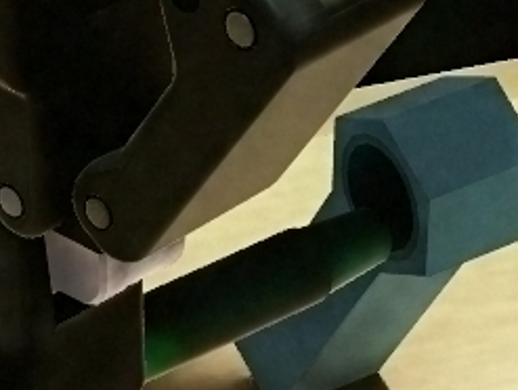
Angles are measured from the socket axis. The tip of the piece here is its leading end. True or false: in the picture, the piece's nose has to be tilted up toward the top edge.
False

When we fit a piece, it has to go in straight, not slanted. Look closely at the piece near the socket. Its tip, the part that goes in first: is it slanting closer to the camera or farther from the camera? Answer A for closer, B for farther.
B

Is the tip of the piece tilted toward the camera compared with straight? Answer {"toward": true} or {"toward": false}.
{"toward": false}

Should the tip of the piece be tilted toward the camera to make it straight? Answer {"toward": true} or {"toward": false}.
{"toward": true}

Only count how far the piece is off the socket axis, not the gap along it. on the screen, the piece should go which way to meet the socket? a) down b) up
b

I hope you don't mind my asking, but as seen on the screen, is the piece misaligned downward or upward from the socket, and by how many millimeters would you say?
Downward, 5 mm

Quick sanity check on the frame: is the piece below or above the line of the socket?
Below
